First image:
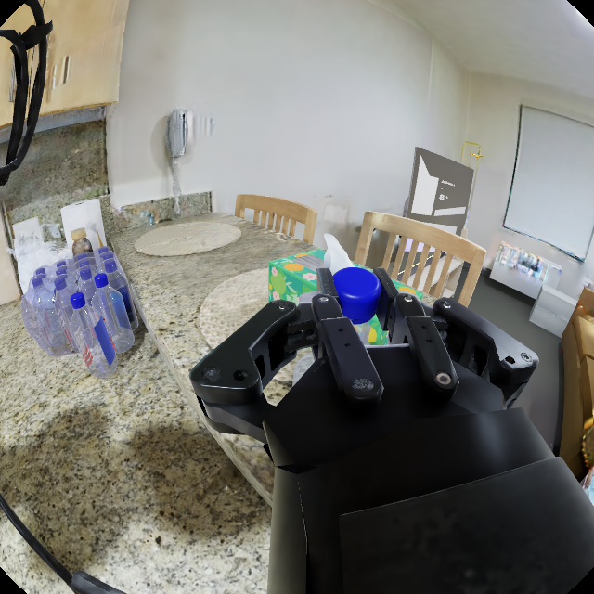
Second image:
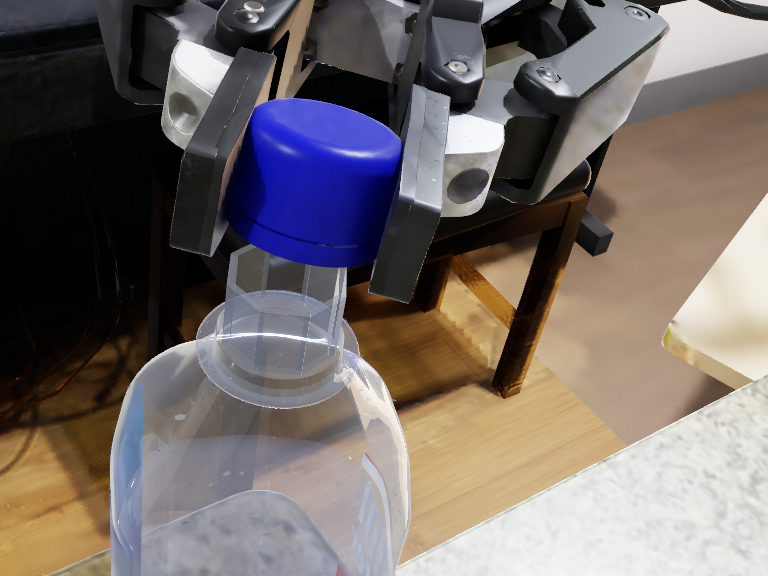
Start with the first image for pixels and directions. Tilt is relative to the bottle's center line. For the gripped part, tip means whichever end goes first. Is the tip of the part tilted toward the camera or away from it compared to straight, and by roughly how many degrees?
Away from the camera, 15°
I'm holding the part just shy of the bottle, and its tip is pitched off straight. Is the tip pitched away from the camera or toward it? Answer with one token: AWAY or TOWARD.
AWAY
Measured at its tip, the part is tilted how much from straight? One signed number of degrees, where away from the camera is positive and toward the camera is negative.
+15°
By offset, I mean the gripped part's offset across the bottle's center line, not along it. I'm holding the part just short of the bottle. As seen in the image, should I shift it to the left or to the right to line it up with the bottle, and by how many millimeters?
To the right, 1.9 mm
